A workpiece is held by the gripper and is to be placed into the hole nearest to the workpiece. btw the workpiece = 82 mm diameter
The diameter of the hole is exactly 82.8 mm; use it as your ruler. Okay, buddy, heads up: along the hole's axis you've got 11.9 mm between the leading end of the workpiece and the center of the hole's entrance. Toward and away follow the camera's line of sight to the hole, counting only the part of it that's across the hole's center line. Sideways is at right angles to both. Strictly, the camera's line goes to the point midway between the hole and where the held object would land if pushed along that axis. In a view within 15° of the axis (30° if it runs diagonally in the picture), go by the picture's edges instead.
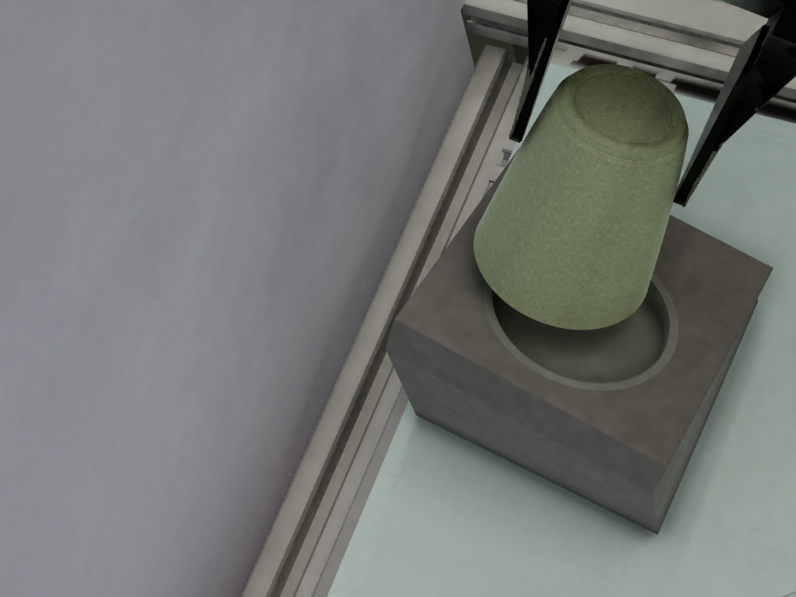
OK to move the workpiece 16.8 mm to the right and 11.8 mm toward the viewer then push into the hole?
Yes. It's already straight, so go ahead.
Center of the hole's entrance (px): x=581, y=308
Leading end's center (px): x=561, y=260
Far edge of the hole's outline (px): x=606, y=248
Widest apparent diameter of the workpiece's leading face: 182 px
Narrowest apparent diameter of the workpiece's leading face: 127 px
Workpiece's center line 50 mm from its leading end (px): x=593, y=183
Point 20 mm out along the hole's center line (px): x=593, y=280
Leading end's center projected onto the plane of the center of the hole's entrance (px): x=554, y=276
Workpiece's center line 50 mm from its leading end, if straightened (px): x=591, y=185
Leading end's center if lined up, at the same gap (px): x=588, y=292
